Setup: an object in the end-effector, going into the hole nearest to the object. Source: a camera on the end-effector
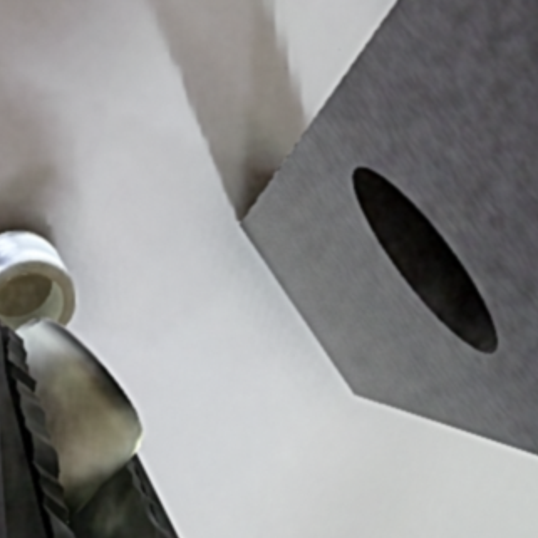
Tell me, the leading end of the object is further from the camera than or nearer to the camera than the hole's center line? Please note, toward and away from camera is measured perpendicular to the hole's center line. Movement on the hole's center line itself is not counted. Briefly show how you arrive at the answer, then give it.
Leading end at (96, 371), hole at (420, 258)
Gap along the axis ≈ 26.9 mm
Pushed straight in, it lands at (343, 205)
Its miss has a component of 30.9 px further from the camera
Scale that way ≈ 2.77 px/mm
Offset = 30.9 / 2.77 = 11.2 mm
Final answer: further
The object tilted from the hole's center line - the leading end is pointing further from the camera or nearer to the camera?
further
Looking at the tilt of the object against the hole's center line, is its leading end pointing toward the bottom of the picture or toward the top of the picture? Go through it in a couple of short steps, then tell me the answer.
Leading end at (96, 371)
10 mm back along its center line: (9, 451)
If it were straight, that would be at (0, 435)
The difference has a component of 19.0 px toward the bottom of the picture
At about 11.9 px/mm, that's 19.0 / 11.9 = 1.6 mm
Its back end leans asin(1.6 / 10) = 9° that way, so its leading end points toward the top of the picture
Final answer: up
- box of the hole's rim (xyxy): [352, 166, 497, 353]
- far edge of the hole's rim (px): (396, 269)
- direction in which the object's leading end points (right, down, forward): [0.73, -0.58, 0.36]
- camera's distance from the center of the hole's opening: 8.0 cm
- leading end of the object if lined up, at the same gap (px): (134, 455)
